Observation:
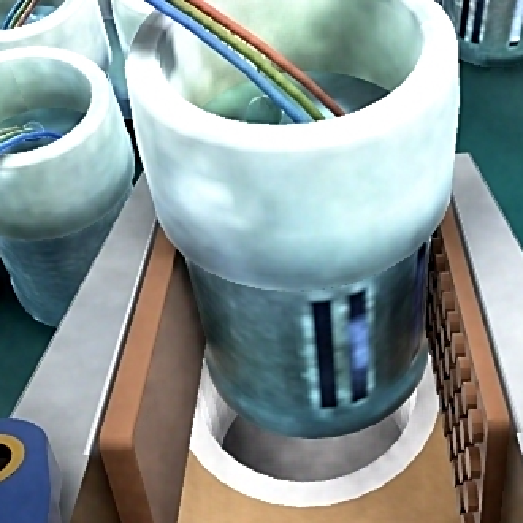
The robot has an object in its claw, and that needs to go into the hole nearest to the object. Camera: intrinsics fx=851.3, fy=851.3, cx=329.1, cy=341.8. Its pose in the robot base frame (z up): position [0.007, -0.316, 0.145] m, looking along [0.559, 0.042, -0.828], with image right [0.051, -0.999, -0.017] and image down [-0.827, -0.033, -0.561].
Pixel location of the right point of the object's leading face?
[428, 337]
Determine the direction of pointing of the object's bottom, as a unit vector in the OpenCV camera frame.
[0.04, 0.62, 0.79]
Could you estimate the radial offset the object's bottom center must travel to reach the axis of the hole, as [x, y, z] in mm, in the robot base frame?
[-0.5, 1.9, 0.0]
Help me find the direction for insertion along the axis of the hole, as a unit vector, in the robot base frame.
[0.00, 0.00, -1.00]
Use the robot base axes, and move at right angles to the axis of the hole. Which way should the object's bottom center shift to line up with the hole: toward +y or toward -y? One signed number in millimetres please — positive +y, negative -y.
1.9
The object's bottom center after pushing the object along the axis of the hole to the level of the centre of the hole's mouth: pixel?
[319, 379]
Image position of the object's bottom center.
[317, 345]
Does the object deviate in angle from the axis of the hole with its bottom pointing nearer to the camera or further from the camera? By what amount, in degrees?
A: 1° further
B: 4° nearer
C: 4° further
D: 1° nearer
B
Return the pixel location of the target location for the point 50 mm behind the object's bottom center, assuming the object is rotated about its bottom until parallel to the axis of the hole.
[304, 78]
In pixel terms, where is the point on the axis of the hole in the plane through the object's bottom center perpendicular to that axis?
[305, 348]
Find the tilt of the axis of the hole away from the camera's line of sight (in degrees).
32°
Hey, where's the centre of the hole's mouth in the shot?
[307, 382]
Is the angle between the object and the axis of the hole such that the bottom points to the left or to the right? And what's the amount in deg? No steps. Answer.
right, 1°
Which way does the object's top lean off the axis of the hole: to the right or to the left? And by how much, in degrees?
left, 1°
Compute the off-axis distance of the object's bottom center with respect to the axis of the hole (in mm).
1.9 mm
